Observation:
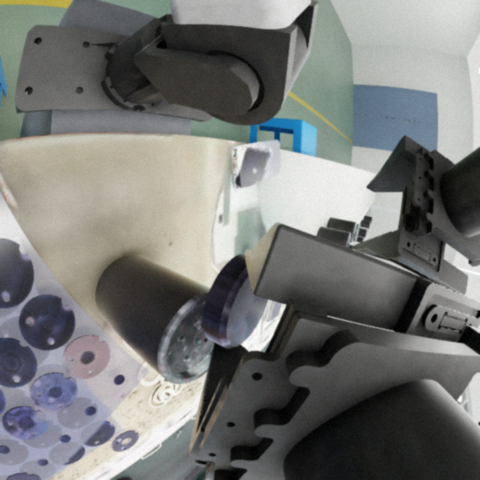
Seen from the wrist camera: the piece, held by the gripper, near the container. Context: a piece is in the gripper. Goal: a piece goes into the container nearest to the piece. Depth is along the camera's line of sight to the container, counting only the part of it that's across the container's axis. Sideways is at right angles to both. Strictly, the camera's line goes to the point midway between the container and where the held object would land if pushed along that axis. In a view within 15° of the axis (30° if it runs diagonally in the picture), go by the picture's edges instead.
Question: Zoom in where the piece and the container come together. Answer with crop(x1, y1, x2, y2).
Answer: crop(40, 170, 320, 450)
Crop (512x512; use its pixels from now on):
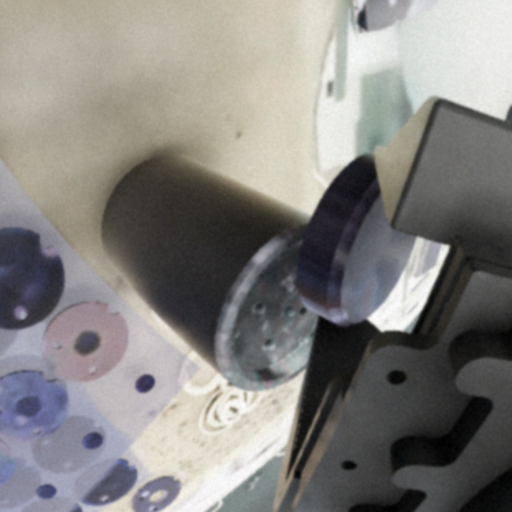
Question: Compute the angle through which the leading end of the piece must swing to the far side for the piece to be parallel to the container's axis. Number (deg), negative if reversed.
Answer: 4
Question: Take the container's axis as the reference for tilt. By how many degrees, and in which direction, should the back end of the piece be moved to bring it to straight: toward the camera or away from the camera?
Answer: 4°, toward the camera
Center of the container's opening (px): (297, 313)
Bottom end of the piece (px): (352, 235)
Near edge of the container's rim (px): (246, 295)
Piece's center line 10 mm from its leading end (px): (377, 245)
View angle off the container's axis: 59°
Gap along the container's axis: 11.7 mm
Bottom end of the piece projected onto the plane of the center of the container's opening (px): (325, 223)
